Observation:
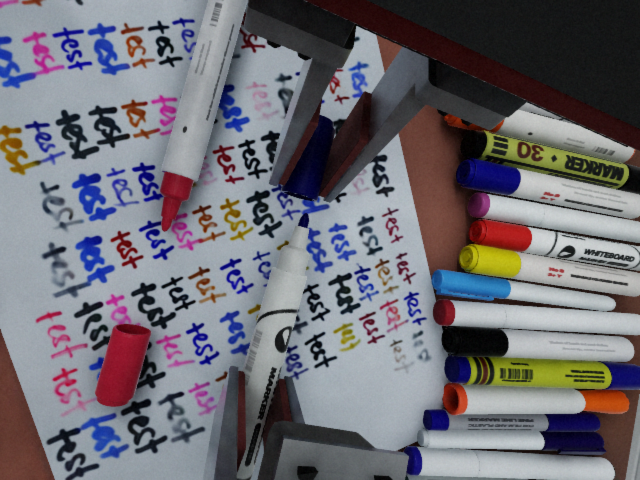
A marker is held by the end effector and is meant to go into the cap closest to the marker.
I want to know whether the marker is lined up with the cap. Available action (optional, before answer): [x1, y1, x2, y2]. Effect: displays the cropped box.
[270, 170, 370, 270]
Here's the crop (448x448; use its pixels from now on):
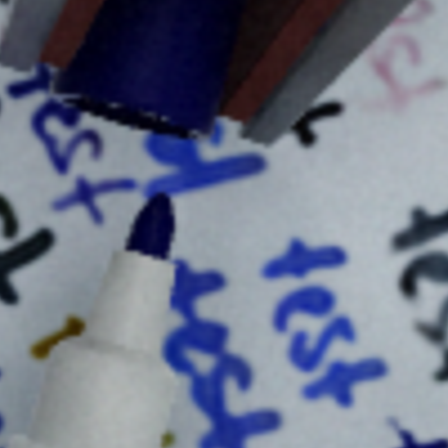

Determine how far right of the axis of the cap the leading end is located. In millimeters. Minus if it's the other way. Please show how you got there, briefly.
Leading end at (164, 191), cap at (129, 118)
Gap along the axis ≈ 5.8 mm
Pushed straight in, it lands at (179, 134)
Its miss has a component of 52.9 px right
Scale that way ≈ 10.3 px/mm
Offset = 52.9 / 10.3 = 5.1 mm
Answer: +5.1

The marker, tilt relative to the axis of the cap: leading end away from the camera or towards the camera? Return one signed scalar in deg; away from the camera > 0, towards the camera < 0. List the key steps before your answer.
If it were straight, the marker would be seen about 86° from end-on
It's seen about 83° from end-on
Its rear end leans 86 - 83 = 3° towards the camera, so its leading end points away from the camera
Answer: +3

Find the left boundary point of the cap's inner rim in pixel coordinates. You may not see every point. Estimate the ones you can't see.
(61, 98)

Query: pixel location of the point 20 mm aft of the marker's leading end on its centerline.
(108, 388)

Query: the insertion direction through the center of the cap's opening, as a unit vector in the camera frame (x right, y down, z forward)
[0.26, -0.97, 0.02]

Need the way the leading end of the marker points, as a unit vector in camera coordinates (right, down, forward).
[0.27, -0.96, 0.05]

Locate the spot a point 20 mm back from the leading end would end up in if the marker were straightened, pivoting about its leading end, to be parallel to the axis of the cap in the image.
(110, 388)

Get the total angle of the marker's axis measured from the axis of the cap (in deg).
2°
